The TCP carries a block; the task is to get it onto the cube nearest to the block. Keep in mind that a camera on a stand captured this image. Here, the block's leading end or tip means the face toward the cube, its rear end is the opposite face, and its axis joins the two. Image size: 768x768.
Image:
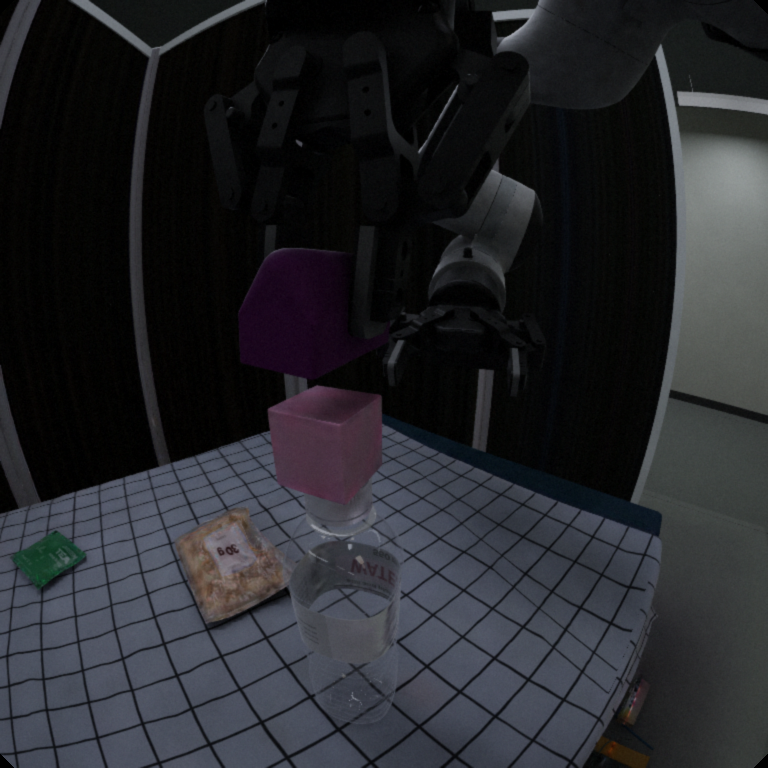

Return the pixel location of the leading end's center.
(322, 350)
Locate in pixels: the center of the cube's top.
(326, 401)
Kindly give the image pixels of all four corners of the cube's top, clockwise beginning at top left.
(265, 408), (315, 384), (383, 393), (341, 424)
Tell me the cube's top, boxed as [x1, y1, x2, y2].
[265, 384, 383, 424]
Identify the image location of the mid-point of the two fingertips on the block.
(325, 309)
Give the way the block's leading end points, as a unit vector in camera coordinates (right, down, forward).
[-0.09, 0.94, 0.34]
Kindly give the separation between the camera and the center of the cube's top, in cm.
14.8 cm
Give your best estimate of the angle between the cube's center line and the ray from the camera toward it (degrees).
70°
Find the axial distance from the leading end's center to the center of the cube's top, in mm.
20.6 mm
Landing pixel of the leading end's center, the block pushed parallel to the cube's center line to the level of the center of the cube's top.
(324, 401)
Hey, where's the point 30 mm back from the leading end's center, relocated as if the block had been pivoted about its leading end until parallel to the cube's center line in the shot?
(320, 272)
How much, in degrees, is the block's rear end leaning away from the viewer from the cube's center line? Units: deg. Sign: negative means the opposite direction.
-4
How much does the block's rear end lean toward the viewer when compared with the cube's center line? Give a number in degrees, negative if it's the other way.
+4
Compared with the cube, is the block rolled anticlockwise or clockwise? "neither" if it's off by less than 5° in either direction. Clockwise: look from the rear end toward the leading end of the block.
neither
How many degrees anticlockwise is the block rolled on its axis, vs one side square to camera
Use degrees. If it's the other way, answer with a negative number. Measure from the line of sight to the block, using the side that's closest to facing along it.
-30
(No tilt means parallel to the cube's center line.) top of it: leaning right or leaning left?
right
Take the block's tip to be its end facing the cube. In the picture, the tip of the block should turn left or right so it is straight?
right
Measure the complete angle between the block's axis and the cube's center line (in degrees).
6°
